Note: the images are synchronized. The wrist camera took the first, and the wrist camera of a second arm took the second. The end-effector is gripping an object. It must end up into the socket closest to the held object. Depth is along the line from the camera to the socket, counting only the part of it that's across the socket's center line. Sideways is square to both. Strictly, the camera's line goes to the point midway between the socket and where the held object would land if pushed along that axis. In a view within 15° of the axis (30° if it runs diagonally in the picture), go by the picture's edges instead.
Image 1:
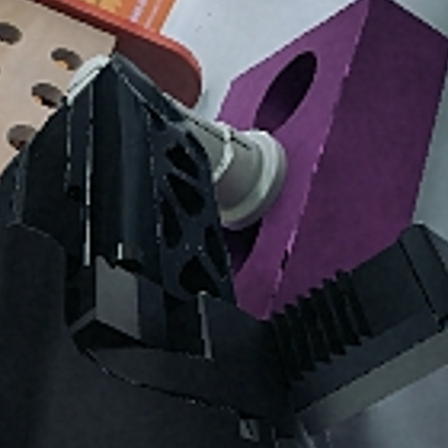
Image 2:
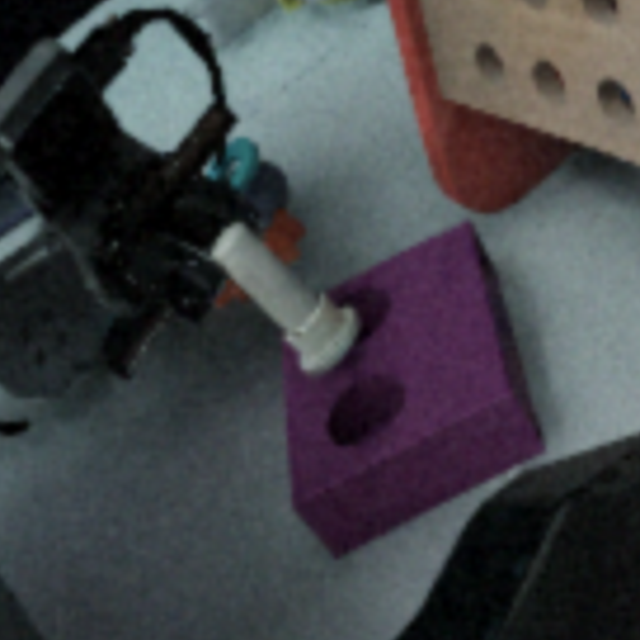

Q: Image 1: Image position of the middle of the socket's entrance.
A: (228, 243)
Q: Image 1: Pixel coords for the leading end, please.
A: (251, 183)
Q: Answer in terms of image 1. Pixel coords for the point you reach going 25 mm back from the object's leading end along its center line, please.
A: (184, 142)
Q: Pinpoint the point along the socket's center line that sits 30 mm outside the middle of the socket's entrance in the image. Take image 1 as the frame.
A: (136, 188)
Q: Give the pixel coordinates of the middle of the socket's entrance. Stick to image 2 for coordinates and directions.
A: (354, 317)
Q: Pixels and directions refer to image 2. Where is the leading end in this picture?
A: (336, 347)
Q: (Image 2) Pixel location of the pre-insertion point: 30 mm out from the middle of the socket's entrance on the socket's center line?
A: (317, 256)
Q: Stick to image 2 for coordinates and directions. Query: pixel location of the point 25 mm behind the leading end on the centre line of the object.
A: (289, 301)
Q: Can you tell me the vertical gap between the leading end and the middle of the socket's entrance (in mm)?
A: 3
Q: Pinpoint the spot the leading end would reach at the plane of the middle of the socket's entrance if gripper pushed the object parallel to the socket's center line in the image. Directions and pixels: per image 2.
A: (339, 353)
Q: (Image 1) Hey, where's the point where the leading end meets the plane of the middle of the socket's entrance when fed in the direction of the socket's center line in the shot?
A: (260, 189)
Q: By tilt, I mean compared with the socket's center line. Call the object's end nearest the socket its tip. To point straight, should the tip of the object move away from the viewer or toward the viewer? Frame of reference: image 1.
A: toward
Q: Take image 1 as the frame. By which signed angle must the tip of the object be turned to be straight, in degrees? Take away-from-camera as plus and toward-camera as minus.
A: -16°
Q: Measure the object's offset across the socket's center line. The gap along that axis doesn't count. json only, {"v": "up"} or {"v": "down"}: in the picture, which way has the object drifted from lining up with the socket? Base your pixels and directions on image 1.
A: {"v": "up"}
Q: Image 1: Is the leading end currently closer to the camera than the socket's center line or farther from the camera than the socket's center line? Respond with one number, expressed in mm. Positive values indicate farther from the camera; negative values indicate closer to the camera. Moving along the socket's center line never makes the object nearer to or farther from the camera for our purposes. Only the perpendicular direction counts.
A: -1
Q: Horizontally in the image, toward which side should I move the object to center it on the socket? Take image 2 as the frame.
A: The right.
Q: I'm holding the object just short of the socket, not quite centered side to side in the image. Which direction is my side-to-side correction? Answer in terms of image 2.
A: Rightward.
